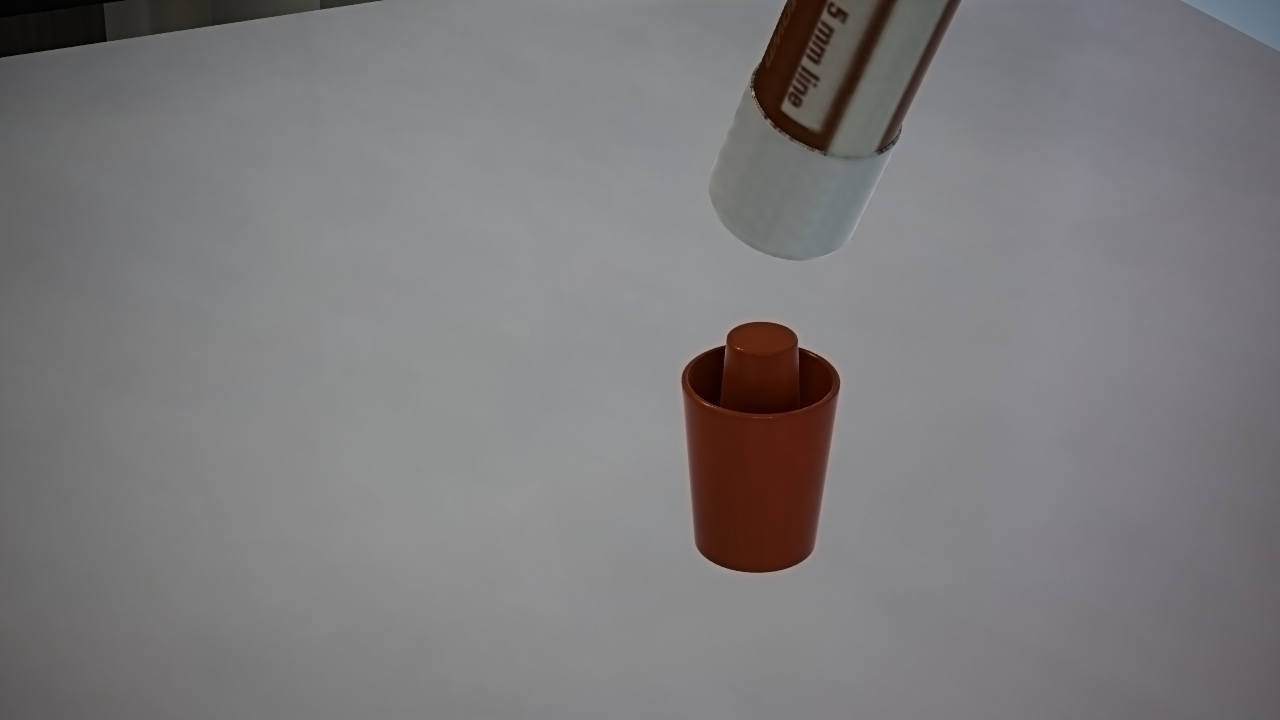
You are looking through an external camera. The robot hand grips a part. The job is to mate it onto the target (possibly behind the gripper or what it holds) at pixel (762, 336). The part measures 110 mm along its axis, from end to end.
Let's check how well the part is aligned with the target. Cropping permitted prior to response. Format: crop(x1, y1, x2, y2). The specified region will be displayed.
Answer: crop(480, 0, 1020, 540)
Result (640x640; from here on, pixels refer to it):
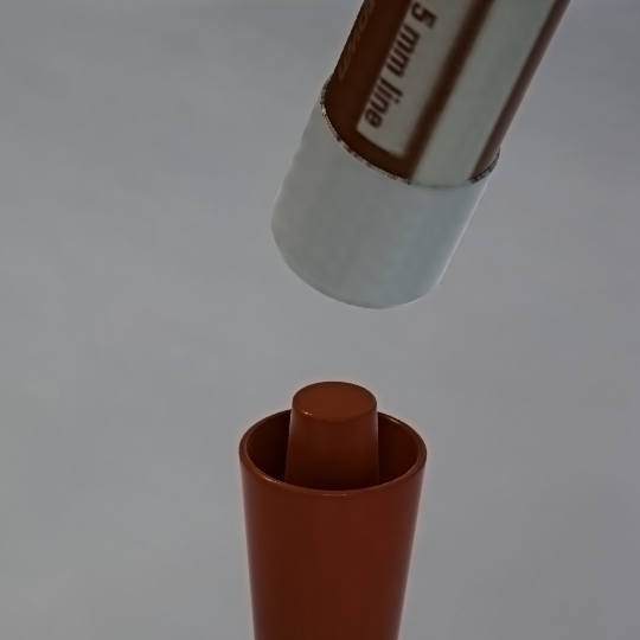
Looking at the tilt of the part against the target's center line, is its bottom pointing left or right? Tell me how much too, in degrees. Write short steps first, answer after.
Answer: Bottom at (354, 247)
20 mm back along its center line: (422, 95)
If it were straight, that would be at (360, 53)
The difference has a component of 61.9 px right
At about 10.77 px/mm, that's 61.9 / 10.77 = 5.7 mm
Its tail end leans asin(5.7 / 20) = 17° that way, so its bottom points left
Final answer: Left, 17°
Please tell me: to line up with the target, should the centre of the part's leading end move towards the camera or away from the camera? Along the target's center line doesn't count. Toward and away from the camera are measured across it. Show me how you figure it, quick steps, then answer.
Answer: Bottom at (354, 247), target at (334, 399)
Gap along the axis ≈ 17.1 mm
Pushed straight on, it lands at (349, 404)
Its miss has a component of 4.4 px towards the camera
Scale that way ≈ 4.62 px/mm
Offset = 4.4 / 4.62 = 1.0 mm
Final answer: Away
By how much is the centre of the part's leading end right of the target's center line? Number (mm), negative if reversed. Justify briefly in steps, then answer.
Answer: Bottom at (354, 247), target at (334, 399)
Gap along the axis ≈ 17.1 mm
Pushed straight on, it lands at (349, 404)
Its miss has a component of 14.8 px right
Scale that way ≈ 10.08 px/mm
Offset = 14.8 / 10.08 = 1.5 mm
Final answer: 1.5
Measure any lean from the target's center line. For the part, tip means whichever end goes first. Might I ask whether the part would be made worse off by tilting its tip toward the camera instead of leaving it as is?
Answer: No
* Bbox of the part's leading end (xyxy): [266, 183, 441, 314]
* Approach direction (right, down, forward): [-0.01, 0.88, 0.47]
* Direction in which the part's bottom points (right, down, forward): [-0.28, 0.66, 0.70]
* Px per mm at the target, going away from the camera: 4.6
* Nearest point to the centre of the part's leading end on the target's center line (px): (339, 242)
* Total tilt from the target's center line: 24°
